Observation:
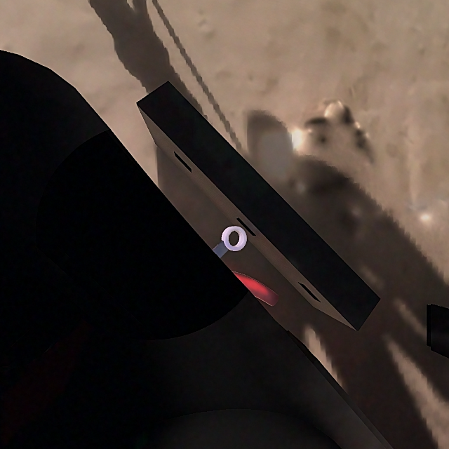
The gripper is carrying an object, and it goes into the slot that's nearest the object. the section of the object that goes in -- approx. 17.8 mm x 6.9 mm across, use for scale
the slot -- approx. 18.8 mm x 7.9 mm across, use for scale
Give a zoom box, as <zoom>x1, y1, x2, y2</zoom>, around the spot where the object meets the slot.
<zoom>200, 180, 300, 280</zoom>
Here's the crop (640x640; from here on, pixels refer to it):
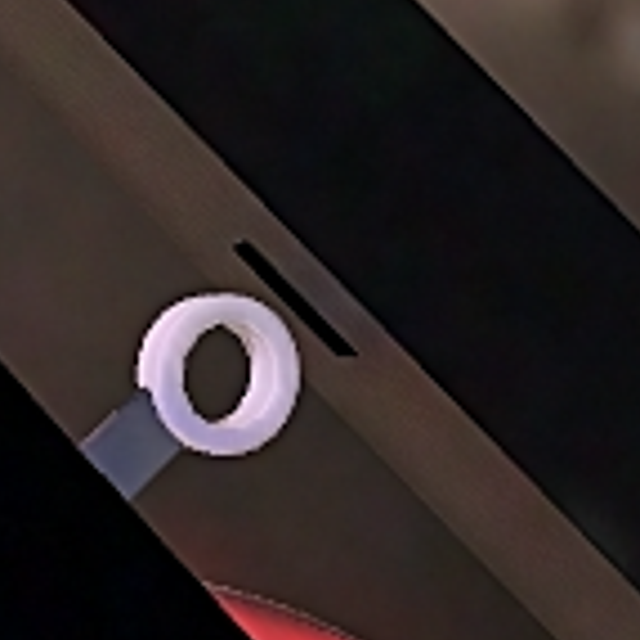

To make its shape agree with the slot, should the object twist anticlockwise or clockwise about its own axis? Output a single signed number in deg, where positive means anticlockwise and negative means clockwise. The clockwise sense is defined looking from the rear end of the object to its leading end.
+12

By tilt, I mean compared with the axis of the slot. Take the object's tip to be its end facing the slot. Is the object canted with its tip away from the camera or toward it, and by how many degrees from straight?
Tip away from the camera, 4°

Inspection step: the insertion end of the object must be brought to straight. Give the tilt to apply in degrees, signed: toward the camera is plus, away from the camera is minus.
4°

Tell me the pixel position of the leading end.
(271, 320)

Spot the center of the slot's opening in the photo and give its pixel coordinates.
(293, 300)

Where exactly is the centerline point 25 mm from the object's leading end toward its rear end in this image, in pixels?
(116, 471)

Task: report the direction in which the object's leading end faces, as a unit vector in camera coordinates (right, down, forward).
[0.71, -0.66, 0.25]

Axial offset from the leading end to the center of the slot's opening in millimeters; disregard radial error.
3.6 mm

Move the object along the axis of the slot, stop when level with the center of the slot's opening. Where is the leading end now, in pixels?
(292, 299)

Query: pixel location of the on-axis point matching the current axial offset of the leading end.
(272, 321)

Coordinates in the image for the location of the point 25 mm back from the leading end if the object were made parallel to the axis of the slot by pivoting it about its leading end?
(119, 475)

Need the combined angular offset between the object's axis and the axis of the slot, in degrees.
4°
